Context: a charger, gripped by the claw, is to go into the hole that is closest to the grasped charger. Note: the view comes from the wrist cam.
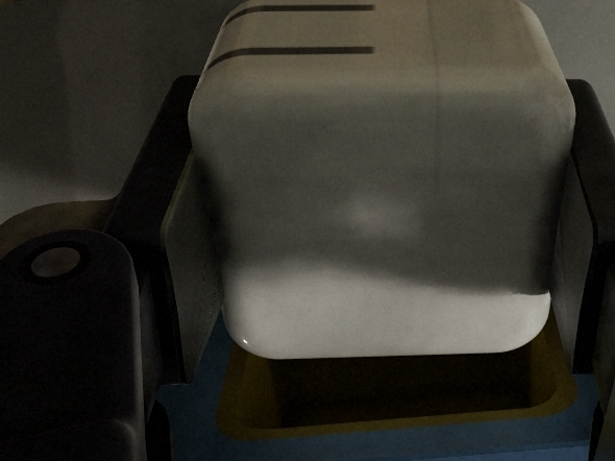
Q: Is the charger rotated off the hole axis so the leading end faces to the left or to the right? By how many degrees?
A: Left, 4 degrees

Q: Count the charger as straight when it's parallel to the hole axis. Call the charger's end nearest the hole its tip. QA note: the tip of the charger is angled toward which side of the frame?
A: Left

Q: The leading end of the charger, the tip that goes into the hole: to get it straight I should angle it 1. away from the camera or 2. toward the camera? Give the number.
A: 2

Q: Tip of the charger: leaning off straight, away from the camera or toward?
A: Away

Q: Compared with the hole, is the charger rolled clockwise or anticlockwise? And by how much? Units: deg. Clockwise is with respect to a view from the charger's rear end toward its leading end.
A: 0 degrees
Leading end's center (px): (388, 299)
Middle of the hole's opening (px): (395, 344)
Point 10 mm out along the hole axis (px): (390, 294)
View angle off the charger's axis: 47 degrees
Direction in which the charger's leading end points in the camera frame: [-0.01, 0.83, 0.55]
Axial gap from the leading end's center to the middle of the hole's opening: 9.1 mm
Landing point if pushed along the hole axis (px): (392, 344)
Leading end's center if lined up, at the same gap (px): (391, 299)
